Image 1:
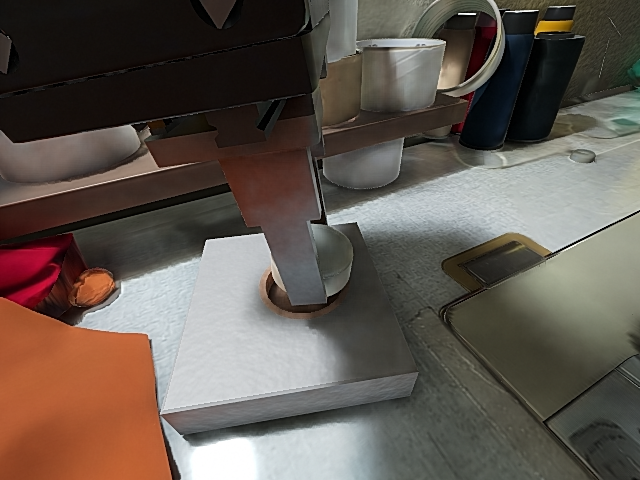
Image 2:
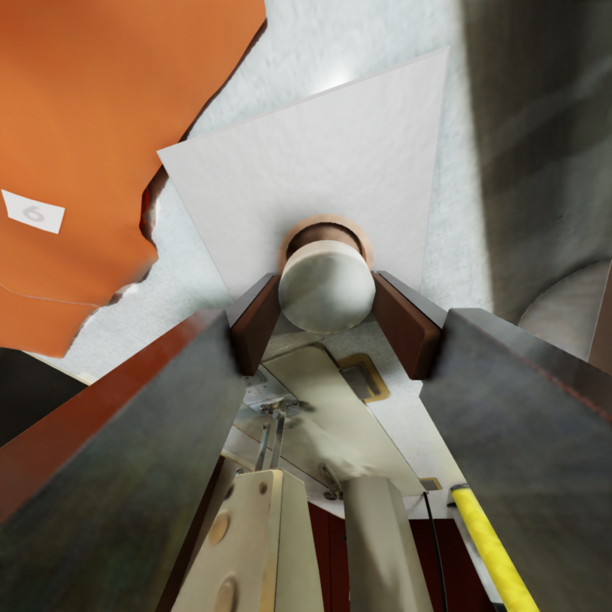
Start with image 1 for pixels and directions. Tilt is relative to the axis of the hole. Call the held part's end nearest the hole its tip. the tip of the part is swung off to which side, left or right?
left

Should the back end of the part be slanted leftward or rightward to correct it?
It should be slanted leftward.

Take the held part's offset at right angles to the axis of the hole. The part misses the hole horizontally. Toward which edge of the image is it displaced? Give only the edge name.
right

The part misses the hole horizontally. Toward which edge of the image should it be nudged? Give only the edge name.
left

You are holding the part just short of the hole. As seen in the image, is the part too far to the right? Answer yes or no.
Yes
